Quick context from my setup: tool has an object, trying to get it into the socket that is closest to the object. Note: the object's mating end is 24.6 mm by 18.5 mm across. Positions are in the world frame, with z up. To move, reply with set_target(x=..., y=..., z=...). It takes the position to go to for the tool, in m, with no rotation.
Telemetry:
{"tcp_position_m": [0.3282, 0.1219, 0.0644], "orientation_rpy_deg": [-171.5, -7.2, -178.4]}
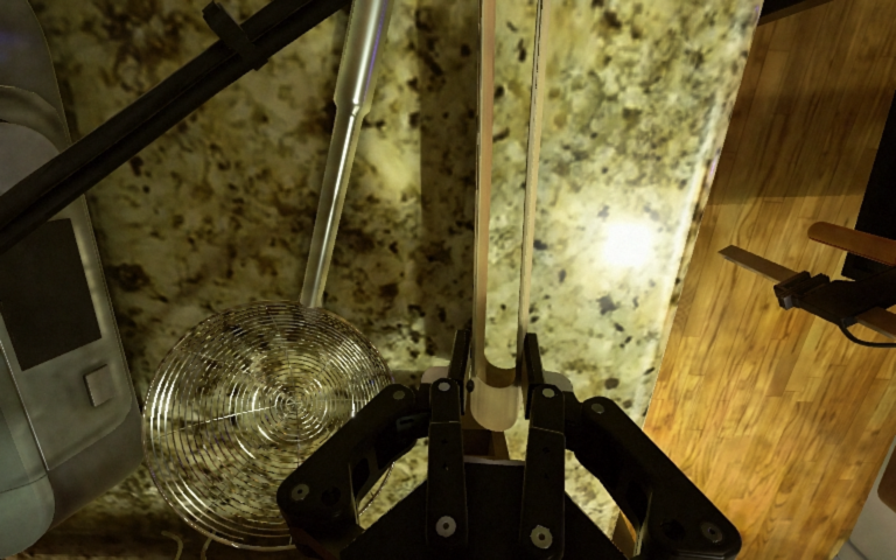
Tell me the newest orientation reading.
[-171.5, -7.2, -178.4]
